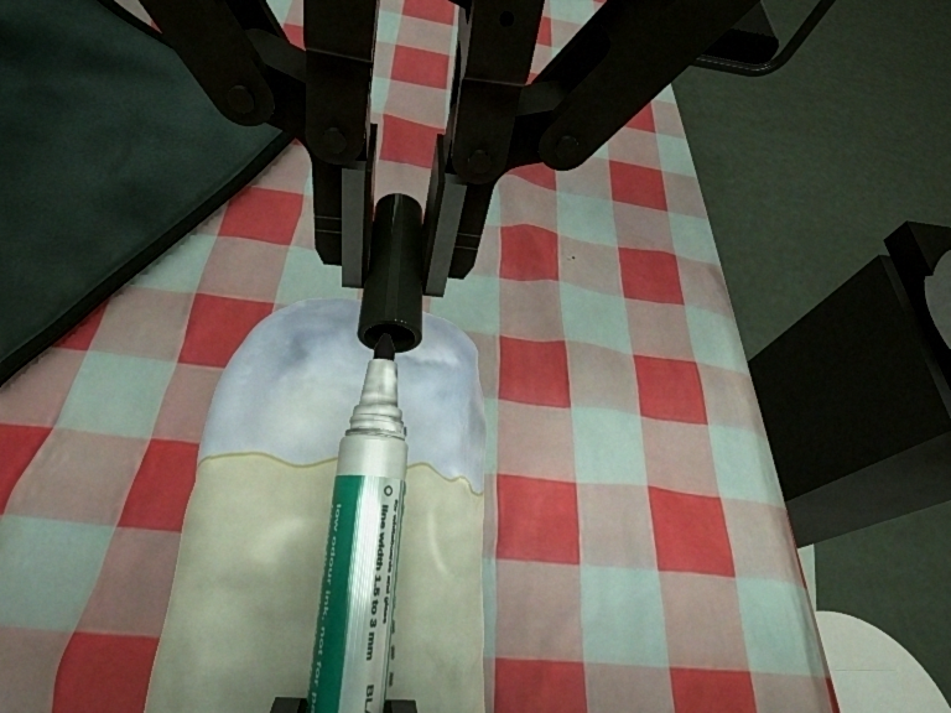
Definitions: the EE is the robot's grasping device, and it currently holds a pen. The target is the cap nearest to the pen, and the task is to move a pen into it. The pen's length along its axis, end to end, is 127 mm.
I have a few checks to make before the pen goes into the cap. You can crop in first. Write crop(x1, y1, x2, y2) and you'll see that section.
crop(310, 280, 470, 440)
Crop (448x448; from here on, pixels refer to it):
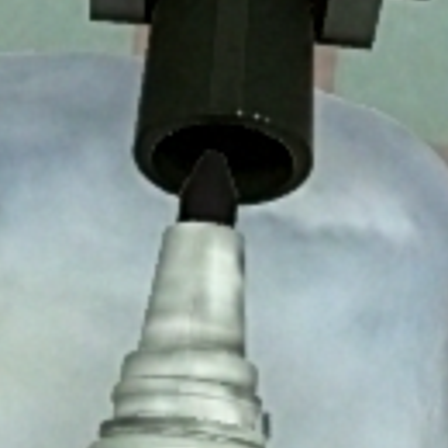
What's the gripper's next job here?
Swing the pen's rear end 11.3° towards the camera, pivoting on its leading end. Shift the pen 3.5 mm away from the camera. Then push it straight in.
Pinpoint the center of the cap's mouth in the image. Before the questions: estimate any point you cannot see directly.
[223, 163]
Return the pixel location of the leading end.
[214, 152]
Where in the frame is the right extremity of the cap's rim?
[293, 168]
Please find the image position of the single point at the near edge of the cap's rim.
[226, 125]
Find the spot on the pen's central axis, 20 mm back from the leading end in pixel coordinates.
[190, 374]
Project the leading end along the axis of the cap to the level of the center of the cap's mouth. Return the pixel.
[214, 141]
